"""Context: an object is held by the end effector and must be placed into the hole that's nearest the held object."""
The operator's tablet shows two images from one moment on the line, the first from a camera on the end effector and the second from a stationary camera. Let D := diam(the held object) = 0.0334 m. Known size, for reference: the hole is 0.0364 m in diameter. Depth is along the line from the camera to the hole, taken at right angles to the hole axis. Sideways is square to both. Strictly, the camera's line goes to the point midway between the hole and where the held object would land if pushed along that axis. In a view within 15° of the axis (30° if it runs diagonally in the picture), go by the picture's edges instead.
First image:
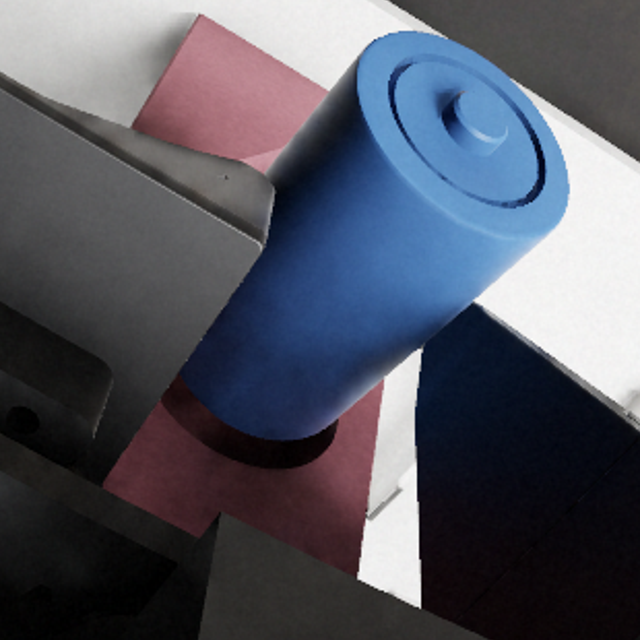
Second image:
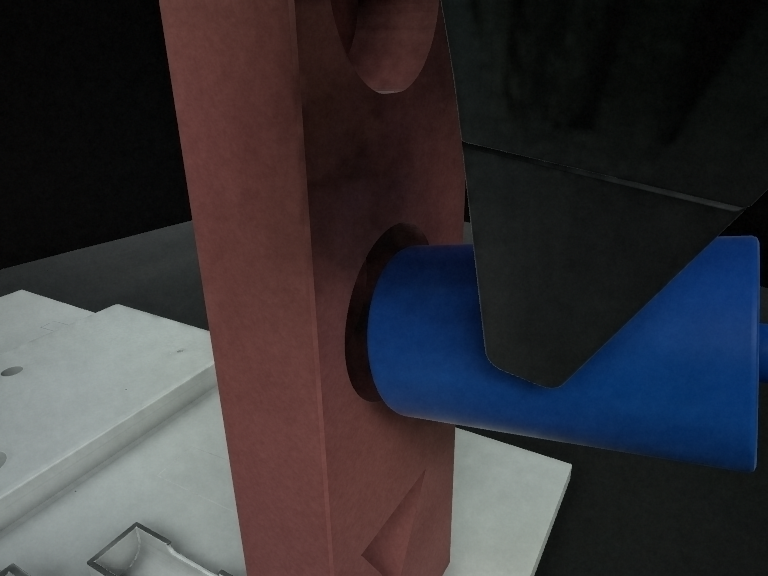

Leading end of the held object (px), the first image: (259, 348)
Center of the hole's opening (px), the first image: (242, 373)
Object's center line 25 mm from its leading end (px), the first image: (338, 265)
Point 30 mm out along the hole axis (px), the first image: (341, 249)
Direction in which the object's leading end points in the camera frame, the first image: [-0.52, 0.54, 0.66]
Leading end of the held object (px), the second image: (412, 330)
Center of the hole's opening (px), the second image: (394, 313)
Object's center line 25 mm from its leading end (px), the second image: (534, 338)
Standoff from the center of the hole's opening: 4.1 mm
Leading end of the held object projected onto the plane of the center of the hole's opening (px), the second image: (394, 325)
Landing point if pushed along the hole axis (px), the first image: (247, 363)
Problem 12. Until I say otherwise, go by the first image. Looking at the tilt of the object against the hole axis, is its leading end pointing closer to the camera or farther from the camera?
Farther
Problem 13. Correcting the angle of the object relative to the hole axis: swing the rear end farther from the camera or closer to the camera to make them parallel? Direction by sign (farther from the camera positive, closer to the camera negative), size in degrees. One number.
10
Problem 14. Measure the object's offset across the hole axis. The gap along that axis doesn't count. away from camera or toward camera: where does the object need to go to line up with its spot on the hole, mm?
toward camera, 2.8 mm
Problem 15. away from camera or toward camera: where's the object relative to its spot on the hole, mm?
away from camera, 2.8 mm
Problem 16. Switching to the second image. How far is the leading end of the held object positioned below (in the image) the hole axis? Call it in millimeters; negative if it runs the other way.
2.5
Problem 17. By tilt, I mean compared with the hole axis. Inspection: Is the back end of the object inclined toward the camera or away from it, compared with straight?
The back end is inclined 6° toward the camera.
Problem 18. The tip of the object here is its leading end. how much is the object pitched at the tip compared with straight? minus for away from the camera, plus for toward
-6°
